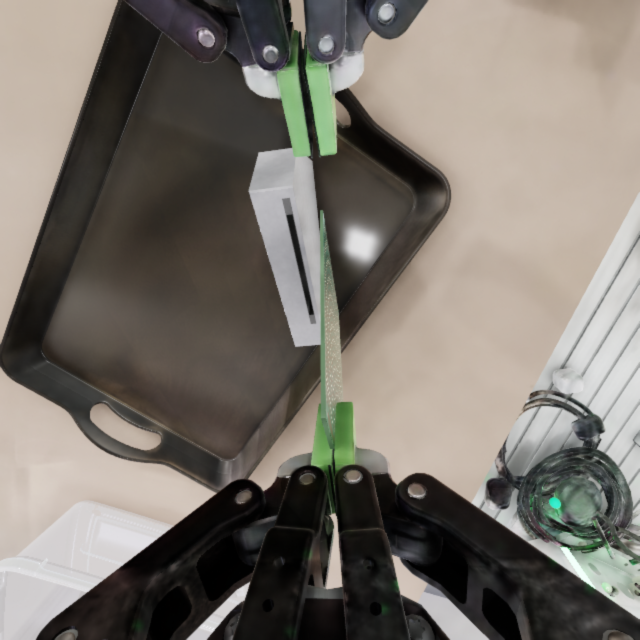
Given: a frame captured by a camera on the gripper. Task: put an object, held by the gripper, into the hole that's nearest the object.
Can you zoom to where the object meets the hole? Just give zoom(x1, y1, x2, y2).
zoom(170, 80, 530, 440)
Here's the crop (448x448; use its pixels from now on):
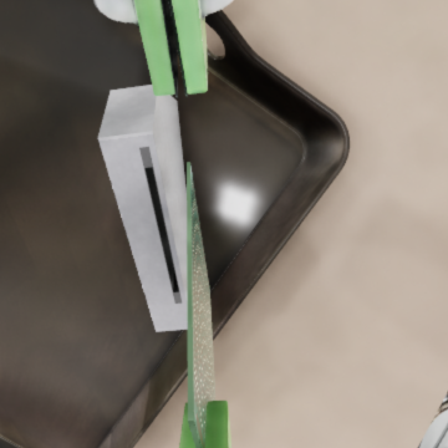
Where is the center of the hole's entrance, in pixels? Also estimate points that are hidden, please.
(164, 238)
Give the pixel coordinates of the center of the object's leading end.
(199, 234)
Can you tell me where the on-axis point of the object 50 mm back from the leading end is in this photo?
(202, 311)
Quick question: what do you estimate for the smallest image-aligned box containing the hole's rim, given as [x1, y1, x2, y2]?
[144, 167, 179, 292]
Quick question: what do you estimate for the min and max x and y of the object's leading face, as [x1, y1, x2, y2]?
[186, 161, 210, 290]
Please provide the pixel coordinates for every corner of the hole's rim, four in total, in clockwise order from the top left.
(144, 167), (152, 167), (179, 291), (173, 292)
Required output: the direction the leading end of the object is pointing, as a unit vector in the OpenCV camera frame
[0.00, -0.73, 0.68]
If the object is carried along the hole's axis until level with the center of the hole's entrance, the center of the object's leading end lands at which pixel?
(199, 228)
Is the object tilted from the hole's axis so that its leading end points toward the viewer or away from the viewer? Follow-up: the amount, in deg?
away, 0.9°
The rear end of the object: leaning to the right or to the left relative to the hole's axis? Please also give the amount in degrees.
right, 0.1°
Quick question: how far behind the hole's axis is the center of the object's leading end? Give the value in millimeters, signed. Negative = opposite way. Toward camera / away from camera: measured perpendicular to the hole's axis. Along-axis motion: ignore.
-6.9
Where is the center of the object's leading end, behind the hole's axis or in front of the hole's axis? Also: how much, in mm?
in front, 6.9 mm
